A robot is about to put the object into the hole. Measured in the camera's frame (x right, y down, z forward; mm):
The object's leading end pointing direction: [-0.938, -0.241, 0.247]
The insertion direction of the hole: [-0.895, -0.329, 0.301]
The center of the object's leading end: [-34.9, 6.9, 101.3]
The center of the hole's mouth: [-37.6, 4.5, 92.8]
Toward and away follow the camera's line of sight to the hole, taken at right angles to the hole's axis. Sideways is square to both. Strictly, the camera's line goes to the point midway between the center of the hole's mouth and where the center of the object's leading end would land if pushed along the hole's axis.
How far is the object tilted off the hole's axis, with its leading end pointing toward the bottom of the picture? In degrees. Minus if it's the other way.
6
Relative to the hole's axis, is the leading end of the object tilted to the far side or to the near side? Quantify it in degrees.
Near side, 2 deg
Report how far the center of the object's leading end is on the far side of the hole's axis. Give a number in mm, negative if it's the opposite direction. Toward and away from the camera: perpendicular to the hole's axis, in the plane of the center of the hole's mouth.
9.2
